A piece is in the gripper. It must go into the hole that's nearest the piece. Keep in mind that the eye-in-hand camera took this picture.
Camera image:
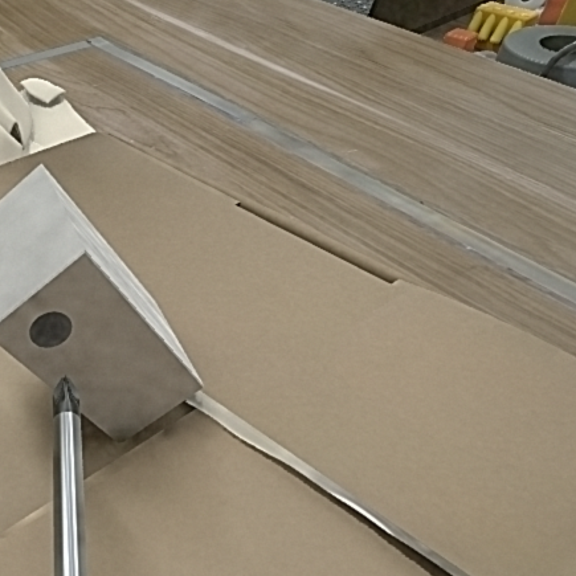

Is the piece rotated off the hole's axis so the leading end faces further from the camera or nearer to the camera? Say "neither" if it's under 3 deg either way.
further
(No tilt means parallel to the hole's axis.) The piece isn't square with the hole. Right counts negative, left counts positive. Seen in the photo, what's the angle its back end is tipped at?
13°
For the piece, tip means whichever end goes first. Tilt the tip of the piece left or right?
Left
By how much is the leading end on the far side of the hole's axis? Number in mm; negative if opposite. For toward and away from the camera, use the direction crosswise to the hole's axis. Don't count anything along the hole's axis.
4
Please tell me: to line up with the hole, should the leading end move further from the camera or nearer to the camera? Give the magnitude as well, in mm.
nearer, 4 mm
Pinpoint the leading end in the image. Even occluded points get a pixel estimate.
(65, 378)
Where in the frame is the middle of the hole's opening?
(50, 330)
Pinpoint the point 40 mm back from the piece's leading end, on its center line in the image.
(69, 519)
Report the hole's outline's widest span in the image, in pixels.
44 px
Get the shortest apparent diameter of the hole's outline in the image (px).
34 px
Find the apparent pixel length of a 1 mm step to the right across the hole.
4.2
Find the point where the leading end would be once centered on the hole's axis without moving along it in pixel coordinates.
(64, 365)
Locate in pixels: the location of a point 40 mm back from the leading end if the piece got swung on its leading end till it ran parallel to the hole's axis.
(117, 515)
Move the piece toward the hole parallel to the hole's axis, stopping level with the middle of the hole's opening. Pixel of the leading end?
(51, 342)
